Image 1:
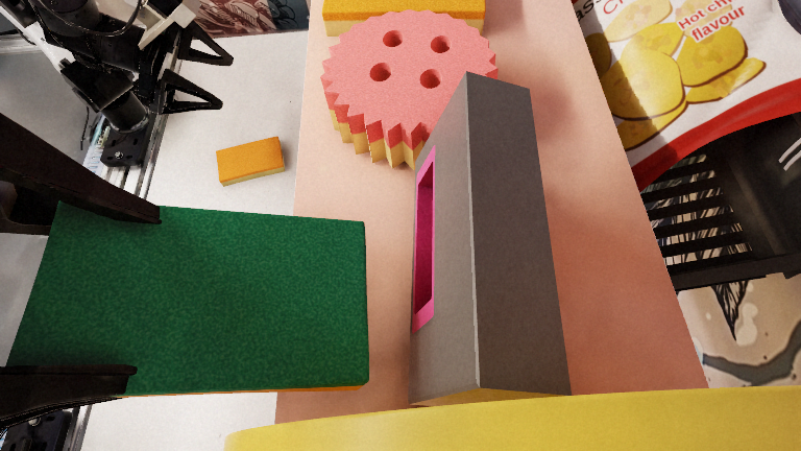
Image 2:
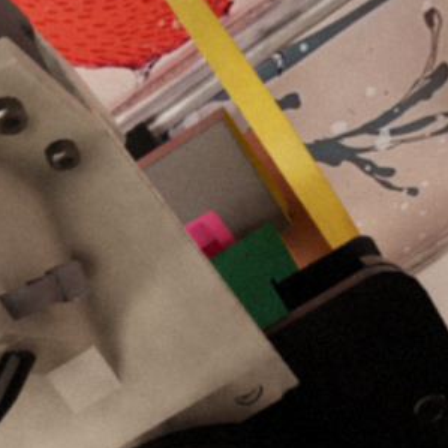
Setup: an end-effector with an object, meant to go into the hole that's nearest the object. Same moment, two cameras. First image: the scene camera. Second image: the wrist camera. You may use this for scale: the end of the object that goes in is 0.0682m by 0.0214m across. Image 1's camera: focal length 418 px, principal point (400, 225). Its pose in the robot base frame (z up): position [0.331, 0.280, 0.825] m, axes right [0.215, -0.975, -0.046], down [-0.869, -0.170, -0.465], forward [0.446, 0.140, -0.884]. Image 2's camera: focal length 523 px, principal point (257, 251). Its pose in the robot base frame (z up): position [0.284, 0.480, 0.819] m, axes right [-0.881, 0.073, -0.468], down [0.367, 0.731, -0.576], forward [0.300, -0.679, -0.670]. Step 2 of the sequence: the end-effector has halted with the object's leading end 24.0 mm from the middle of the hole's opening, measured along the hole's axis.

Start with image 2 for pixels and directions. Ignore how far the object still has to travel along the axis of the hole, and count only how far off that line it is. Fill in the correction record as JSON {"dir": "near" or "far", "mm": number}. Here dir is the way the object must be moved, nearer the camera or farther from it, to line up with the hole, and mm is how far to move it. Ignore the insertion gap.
{"dir": "far", "mm": 14}
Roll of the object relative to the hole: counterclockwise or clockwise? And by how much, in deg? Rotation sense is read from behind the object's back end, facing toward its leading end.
Clockwise, 1.1°
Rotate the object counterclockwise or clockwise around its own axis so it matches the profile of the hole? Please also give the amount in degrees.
Counterclockwise, 1.1°
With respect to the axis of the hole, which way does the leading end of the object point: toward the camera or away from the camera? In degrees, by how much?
Away, 5.2°
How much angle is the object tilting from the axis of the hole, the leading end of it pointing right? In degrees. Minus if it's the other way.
-4.2
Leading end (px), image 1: (362, 303)
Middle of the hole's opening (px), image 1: (424, 235)
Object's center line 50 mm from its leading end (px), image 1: (237, 300)
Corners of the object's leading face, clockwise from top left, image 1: (366, 221), (370, 385), (358, 389), (355, 239)
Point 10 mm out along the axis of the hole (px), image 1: (403, 231)
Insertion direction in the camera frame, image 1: [0.96, 0.17, 0.23]
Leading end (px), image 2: (222, 273)
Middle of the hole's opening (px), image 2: (160, 268)
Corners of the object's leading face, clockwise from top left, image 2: (150, 293), (271, 219), (293, 254), (175, 325)
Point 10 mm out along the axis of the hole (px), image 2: (158, 277)
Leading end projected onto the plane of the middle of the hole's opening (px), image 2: (222, 252)
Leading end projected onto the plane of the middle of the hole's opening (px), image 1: (415, 310)
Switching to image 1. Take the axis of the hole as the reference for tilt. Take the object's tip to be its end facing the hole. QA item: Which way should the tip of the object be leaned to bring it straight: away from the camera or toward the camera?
The tip should be leaned 3.6° toward the camera.
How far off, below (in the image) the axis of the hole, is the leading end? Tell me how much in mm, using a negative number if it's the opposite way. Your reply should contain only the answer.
34
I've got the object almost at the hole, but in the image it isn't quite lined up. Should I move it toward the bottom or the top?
top
